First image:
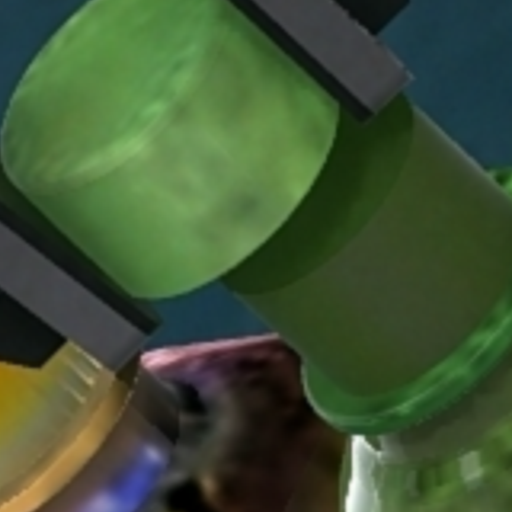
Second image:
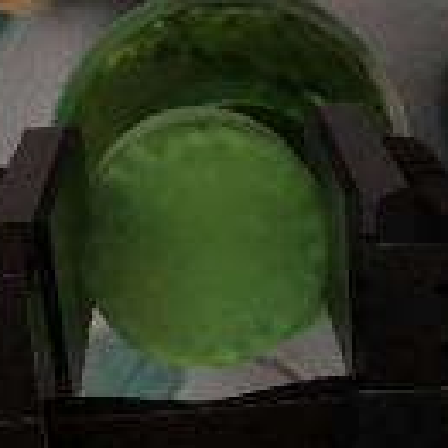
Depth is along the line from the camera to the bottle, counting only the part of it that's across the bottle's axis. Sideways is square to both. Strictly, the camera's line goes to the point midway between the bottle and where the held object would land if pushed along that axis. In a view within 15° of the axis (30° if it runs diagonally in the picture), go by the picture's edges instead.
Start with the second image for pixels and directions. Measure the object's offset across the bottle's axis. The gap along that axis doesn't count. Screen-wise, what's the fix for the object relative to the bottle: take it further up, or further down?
Take it further up on the screen.
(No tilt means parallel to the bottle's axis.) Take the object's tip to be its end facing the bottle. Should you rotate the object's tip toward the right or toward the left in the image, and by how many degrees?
Toward the right, 2°
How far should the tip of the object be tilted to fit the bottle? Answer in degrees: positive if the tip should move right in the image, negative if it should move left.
+2°
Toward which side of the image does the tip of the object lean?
Left
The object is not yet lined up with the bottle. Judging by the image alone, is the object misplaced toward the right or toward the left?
Toward the left
